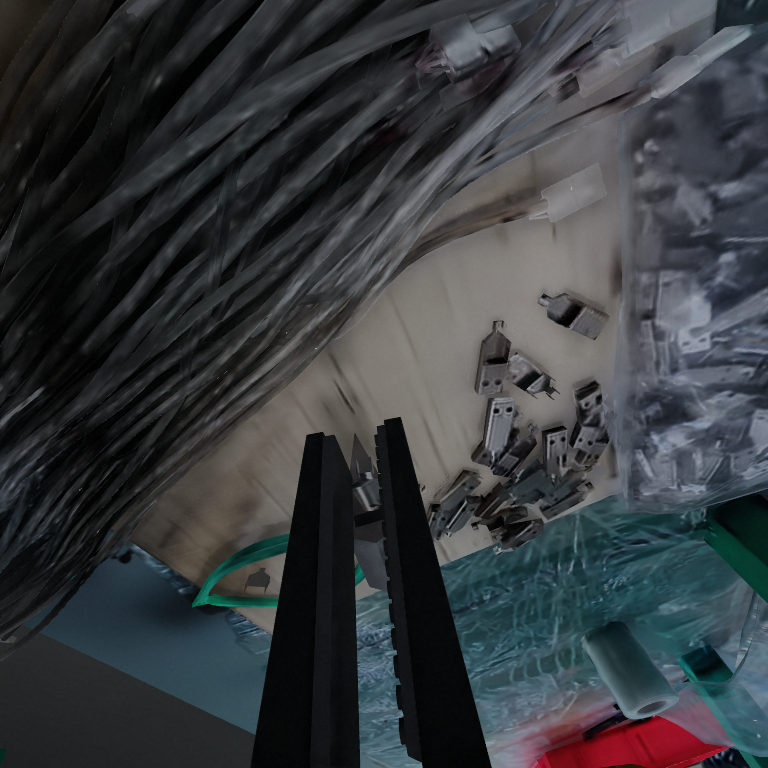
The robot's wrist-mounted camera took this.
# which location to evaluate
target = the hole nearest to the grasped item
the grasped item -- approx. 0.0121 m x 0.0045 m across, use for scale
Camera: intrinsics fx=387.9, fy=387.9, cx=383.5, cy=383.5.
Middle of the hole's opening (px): [371, 516]
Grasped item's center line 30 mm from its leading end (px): [366, 471]
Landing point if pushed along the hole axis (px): [388, 521]

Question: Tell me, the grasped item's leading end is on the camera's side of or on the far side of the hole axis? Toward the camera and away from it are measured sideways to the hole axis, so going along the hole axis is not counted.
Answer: Camera's side
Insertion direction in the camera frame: [0.20, 0.79, 0.58]

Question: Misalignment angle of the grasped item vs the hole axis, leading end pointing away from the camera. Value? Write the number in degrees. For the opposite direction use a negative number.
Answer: 20
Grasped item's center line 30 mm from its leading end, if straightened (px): [362, 441]
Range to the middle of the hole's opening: 15.3 cm
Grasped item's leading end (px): [381, 502]
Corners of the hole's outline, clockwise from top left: [353, 516], [386, 506], [389, 517], [355, 527]

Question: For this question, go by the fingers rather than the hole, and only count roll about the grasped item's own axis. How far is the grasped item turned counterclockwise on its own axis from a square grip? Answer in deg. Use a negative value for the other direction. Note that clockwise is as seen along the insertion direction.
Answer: 1
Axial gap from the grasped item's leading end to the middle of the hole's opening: 11.7 mm
